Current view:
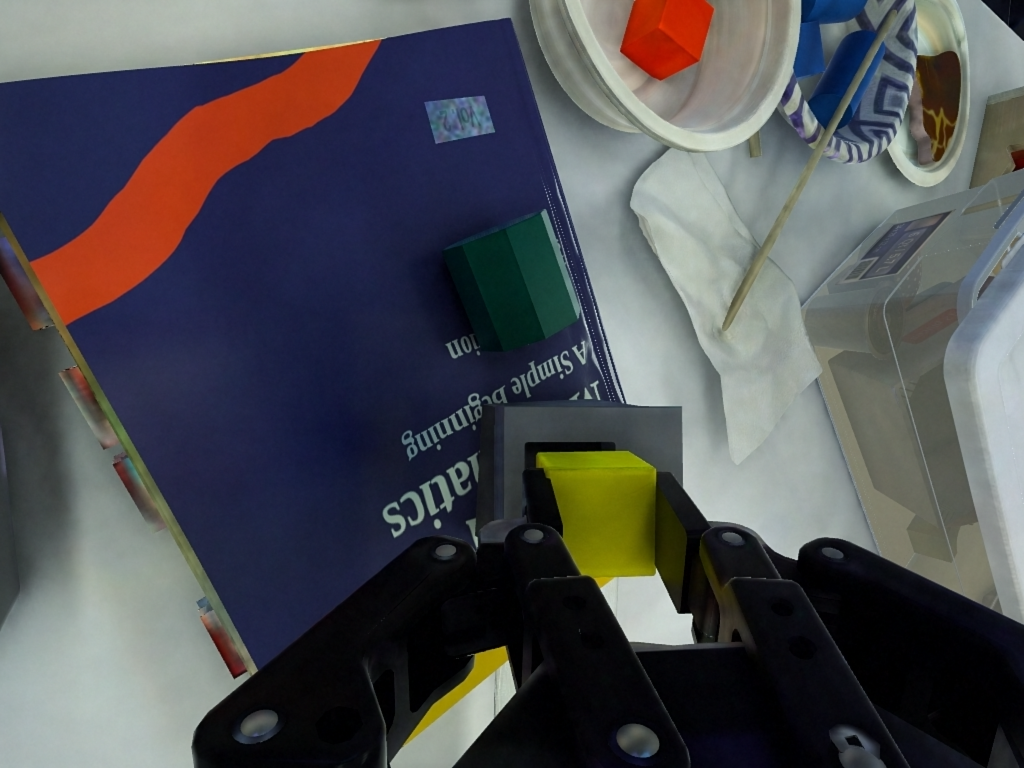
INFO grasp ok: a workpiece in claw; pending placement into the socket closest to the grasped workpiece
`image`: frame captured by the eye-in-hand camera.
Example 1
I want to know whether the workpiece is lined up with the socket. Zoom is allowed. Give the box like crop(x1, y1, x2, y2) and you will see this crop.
crop(490, 390, 680, 580)
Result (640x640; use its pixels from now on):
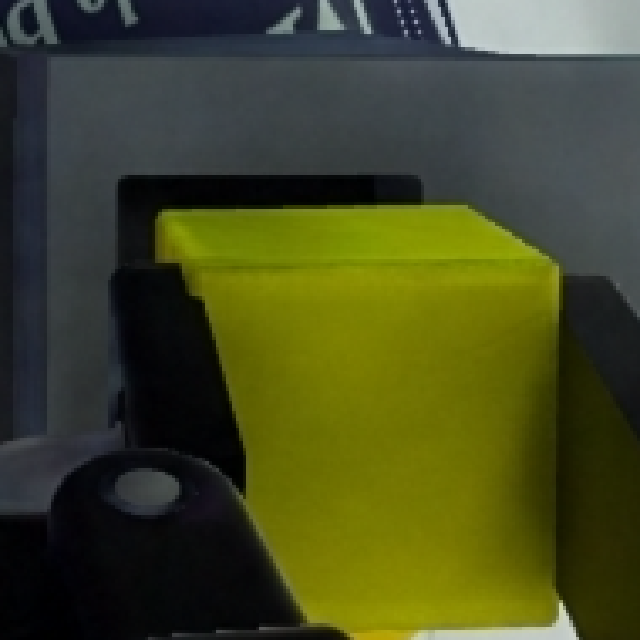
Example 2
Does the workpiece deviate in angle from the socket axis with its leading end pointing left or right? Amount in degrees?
Right, 4°
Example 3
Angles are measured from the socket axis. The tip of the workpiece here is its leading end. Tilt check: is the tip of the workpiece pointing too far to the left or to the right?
right
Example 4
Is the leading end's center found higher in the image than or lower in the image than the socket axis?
Lower
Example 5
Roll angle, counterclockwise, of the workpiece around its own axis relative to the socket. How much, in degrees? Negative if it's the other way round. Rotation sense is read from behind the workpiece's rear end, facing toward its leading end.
1
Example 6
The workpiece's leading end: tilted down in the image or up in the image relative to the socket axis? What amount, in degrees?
Up, 5°
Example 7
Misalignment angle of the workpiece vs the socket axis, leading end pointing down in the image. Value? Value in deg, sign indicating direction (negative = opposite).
-5
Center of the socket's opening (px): (271, 332)
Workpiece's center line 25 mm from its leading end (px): (366, 434)
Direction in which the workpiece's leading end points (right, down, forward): [-0.05, -0.04, 1.00]
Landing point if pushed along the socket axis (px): (291, 350)
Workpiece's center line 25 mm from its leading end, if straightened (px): (385, 405)
